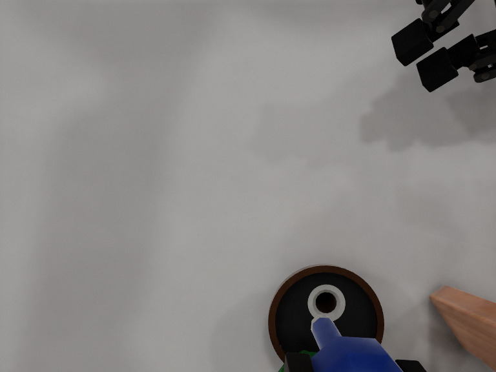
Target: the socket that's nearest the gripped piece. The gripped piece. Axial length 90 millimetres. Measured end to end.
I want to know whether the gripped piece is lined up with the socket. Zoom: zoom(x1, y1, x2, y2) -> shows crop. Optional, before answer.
zoom(260, 250, 370, 360)
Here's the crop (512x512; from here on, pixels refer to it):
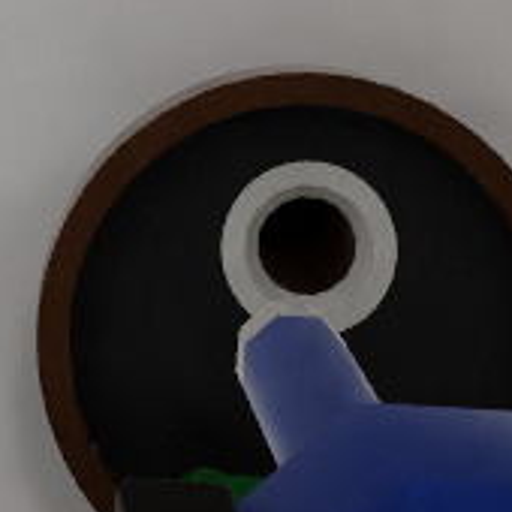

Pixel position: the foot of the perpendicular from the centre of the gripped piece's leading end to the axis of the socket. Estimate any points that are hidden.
(383, 370)

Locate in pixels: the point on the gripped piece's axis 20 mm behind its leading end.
(318, 412)

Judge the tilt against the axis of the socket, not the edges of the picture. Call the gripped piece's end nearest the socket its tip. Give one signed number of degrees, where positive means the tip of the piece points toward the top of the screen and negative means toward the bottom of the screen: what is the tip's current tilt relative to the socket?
6

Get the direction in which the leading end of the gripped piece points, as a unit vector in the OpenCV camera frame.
[-0.03, -0.06, 1.00]

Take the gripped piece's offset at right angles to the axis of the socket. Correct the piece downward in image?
Yes

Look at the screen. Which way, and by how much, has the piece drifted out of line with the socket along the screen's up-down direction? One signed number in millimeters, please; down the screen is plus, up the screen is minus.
-2 mm

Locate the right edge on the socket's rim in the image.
(369, 249)

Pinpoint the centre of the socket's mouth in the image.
(308, 249)

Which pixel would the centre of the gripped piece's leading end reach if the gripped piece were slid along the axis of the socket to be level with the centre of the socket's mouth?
(230, 229)

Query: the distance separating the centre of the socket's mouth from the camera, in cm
33.6 cm

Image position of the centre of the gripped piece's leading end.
(283, 344)

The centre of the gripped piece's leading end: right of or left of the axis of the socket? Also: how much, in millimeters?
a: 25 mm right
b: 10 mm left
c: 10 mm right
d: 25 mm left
b

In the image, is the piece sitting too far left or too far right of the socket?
Left

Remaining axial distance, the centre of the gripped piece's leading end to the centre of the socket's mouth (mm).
Hard to tell when looking along the axis: probably 60 to 95 mm. A look from the side would help.

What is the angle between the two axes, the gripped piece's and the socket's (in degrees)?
7
